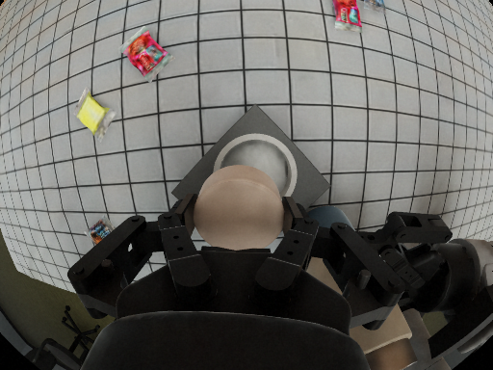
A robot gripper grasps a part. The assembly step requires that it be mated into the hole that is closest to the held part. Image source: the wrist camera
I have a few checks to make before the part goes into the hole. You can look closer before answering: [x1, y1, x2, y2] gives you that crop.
[140, 120, 320, 300]
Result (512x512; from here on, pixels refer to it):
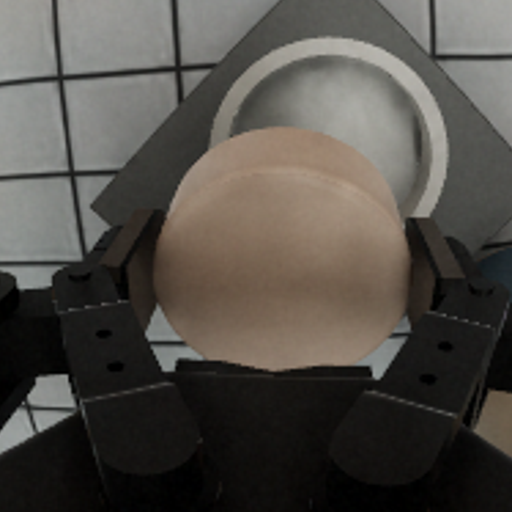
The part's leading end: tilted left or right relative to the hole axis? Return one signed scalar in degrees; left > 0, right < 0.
-1
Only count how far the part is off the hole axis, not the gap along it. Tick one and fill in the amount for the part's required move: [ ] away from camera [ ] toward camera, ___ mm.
Toward camera, 12.8 mm
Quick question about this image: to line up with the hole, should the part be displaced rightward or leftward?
It should be displaced rightward.
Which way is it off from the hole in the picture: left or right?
Left
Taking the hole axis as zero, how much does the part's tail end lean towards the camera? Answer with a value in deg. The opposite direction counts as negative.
-11
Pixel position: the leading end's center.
x=284, y=235
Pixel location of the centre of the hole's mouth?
x=329, y=159
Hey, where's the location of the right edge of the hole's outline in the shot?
x=431, y=152
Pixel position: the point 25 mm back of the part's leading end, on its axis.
x=281, y=289
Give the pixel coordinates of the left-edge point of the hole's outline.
x=226, y=167
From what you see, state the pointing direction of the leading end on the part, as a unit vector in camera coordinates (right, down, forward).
[0.00, -0.45, 0.89]
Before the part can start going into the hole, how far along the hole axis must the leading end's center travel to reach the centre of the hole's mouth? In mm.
Can't tell exactly when looking along the axis: roughly 24 to 44 mm. A look from the side would help.
